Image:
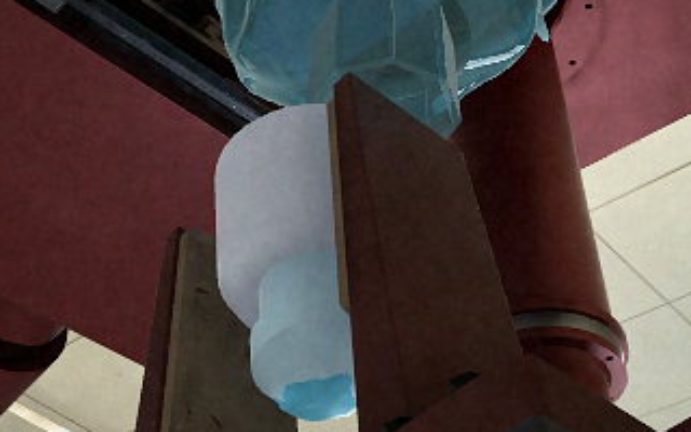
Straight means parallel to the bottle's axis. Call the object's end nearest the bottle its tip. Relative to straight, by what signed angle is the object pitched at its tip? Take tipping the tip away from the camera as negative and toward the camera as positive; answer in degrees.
-2°
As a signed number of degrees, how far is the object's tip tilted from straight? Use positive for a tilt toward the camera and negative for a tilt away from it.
-2°
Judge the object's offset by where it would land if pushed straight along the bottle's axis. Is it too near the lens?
No
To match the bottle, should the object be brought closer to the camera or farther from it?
Closer
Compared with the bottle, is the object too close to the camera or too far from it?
Too far
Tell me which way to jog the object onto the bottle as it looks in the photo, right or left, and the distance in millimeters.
Right, 11.6 millimeters
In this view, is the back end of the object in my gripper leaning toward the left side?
No
